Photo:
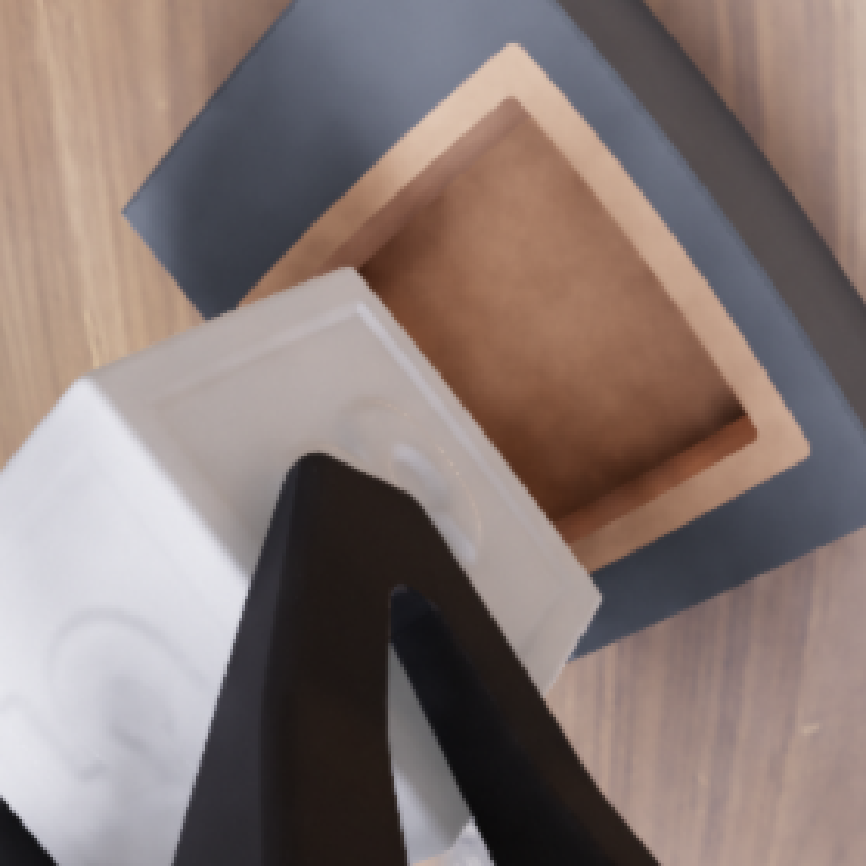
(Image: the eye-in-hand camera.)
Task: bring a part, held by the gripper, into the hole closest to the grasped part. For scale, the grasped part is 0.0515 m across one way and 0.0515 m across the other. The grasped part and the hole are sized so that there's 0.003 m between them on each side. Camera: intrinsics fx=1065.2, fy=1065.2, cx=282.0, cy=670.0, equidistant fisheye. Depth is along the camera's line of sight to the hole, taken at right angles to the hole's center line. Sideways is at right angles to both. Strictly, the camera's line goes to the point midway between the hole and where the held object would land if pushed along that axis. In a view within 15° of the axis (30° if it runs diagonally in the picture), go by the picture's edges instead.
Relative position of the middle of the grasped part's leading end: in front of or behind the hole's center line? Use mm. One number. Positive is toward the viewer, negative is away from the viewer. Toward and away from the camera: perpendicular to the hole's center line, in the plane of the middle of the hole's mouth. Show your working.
Leading end at (346, 528), hole at (496, 364)
Gap along the axis ≈ 31.3 mm
Pushed straight in, it lands at (452, 445)
Its miss has a component of 83.0 px away from the viewer
Scale that way ≈ 5.53 px/mm
Offset = 83.0 / 5.53 = 15.0 mm
Final answer: -15.0

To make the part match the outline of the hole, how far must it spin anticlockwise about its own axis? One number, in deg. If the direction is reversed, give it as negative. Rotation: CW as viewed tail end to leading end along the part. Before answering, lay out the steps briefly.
Across its leading end, its midline runs from (228, 378) to (460, 677)
Matched to the hole, that would run from (230, 376) to (457, 679)
So it's rolled about 1° anticlockwise
Final answer: -1

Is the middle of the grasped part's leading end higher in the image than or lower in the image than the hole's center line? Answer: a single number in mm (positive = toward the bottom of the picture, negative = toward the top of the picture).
+5.8

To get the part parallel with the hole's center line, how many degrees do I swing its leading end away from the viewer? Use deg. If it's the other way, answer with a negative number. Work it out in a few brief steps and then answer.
If it were straight, the part would be seen about 42° from end-on
It's seen about 36° from end-on
Its tail end leans 42 - 36 = 6° toward the viewer, so its leading end points away from the viewer
Final answer: -6

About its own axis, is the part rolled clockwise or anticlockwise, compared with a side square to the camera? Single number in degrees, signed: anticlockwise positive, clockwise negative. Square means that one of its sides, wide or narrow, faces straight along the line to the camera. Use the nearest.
-3

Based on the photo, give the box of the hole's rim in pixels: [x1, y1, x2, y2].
[268, 89, 765, 595]

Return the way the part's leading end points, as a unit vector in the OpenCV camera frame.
[0.49, -0.48, 0.73]

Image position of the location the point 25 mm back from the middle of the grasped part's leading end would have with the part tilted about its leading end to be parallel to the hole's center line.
(233, 617)
